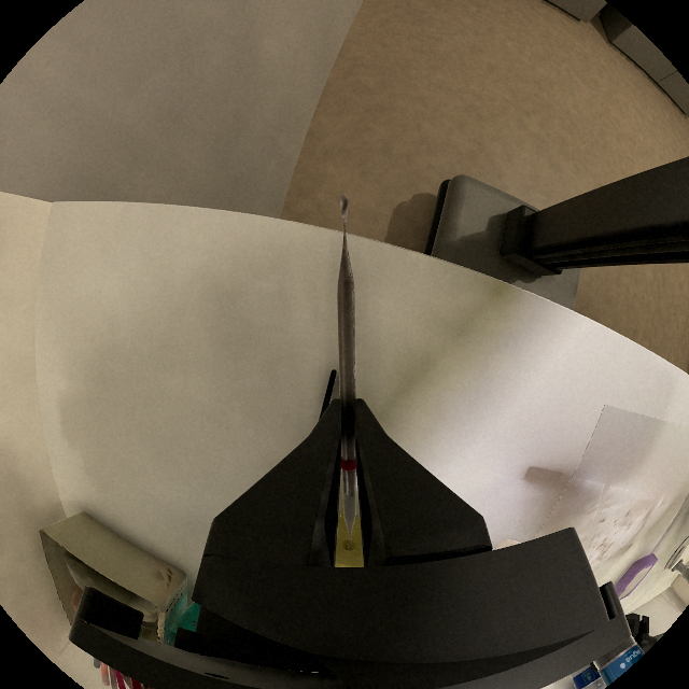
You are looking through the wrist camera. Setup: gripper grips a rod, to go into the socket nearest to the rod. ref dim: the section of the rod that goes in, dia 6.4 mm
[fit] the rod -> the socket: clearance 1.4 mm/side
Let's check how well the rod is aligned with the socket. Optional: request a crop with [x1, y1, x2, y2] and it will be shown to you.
[300, 500, 410, 610]
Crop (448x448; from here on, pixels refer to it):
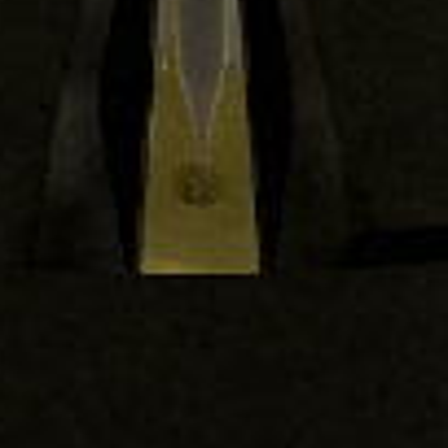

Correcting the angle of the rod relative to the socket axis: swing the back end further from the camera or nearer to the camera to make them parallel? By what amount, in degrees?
Further, 11°

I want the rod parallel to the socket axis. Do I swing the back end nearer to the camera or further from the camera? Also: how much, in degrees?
Further, 11°

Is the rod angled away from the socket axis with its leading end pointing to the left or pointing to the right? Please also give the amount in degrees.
Right, 12°

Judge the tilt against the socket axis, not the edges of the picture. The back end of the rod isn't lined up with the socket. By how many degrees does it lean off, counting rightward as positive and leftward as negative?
-12°

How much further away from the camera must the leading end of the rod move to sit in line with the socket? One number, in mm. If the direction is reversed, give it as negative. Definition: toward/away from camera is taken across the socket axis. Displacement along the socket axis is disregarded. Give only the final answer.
6

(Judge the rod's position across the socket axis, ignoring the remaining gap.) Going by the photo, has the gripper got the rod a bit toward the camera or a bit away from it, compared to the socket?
A bit toward the camera, 6 mm.

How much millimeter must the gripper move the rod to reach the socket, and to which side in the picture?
2 mm to the left

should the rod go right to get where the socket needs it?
no
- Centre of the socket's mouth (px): (197, 184)
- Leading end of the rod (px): (203, 201)
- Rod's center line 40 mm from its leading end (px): (200, 29)
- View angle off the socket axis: 44°
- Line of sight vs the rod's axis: 34°
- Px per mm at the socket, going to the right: 6.7
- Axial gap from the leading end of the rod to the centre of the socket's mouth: 3 mm
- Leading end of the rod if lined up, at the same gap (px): (202, 172)
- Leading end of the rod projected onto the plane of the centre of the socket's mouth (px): (198, 213)
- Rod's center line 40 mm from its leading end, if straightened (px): (282, 8)
